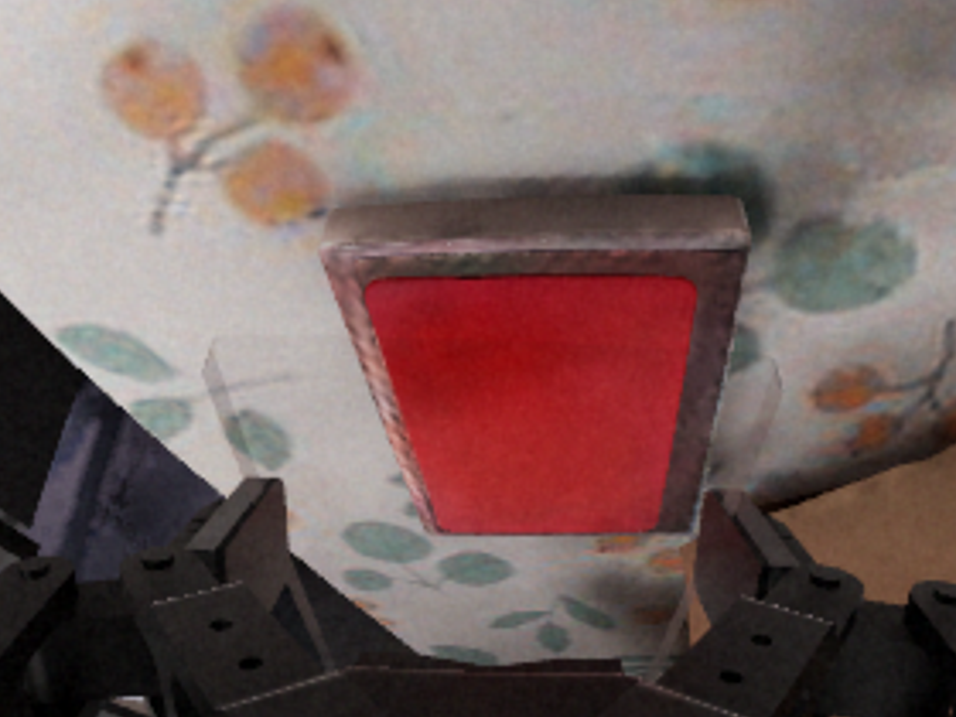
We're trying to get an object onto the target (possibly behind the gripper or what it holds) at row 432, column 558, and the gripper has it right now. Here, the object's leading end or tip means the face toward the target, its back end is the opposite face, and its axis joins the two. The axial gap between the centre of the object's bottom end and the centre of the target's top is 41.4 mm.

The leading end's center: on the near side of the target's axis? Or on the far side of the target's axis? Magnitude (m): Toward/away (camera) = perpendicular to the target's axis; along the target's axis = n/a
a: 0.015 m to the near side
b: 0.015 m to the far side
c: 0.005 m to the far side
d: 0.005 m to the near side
a

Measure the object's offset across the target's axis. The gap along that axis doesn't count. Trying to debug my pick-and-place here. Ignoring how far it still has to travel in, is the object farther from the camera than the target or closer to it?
Closer

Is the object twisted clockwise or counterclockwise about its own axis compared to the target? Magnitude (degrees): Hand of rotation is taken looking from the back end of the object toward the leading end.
clockwise, 6°

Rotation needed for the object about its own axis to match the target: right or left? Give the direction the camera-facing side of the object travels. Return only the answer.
left

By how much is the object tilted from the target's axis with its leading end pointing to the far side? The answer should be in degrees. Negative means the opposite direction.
5

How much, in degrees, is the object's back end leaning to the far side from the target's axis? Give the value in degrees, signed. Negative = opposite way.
-5

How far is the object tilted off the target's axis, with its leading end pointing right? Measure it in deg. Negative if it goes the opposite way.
-1
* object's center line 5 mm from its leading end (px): (496, 587)
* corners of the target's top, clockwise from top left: (342, 263), (764, 253), (686, 536), (435, 538)
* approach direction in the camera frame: [0.05, -0.85, 0.52]
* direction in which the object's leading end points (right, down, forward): [0.04, -0.80, 0.60]
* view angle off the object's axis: 62°
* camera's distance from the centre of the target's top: 19.3 cm
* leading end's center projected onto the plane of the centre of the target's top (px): (503, 396)
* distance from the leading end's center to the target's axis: 0.020 m
